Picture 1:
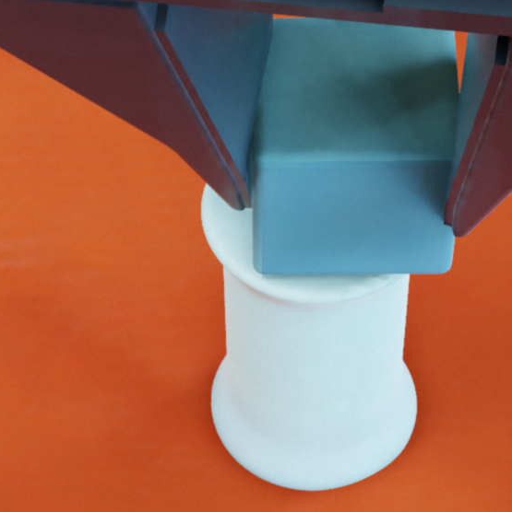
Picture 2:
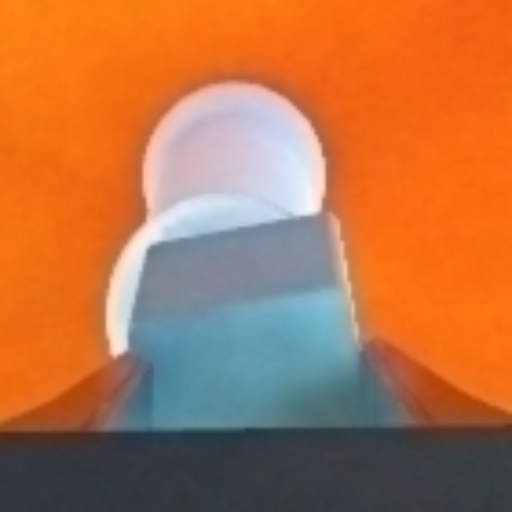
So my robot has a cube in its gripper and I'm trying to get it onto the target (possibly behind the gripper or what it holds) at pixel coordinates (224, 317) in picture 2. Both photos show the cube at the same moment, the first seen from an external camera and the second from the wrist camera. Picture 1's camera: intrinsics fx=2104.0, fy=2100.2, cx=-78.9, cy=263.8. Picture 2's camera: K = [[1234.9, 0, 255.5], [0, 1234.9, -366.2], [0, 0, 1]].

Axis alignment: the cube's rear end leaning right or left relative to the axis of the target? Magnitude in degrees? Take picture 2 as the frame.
0°
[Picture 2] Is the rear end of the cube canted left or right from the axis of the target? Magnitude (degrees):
0°
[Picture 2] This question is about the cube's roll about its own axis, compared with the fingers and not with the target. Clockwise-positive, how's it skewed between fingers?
-9°
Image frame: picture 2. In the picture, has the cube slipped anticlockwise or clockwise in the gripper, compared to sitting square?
anticlockwise
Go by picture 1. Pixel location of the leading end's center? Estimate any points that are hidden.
(348, 204)
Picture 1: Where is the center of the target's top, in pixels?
(317, 202)
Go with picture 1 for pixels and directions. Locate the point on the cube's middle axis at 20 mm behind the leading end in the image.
(354, 99)
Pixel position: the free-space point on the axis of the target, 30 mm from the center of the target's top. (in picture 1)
(321, 45)
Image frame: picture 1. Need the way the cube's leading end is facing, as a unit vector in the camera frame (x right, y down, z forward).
[0.13, 0.60, 0.79]
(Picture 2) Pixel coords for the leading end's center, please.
(255, 320)
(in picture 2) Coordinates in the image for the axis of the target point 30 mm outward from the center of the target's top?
(215, 463)
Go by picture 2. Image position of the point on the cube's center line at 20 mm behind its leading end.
(255, 406)
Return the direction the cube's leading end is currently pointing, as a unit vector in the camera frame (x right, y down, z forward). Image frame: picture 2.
[0.00, 0.09, 1.00]
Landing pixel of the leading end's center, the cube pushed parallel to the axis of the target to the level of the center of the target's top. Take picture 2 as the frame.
(255, 318)
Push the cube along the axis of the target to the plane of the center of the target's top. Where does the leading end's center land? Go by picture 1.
(348, 207)
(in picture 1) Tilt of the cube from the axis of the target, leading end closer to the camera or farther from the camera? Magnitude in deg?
Closer, 1°
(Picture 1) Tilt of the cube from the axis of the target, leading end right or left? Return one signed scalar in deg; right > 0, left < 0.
0
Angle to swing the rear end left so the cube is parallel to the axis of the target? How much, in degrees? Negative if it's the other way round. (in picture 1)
0
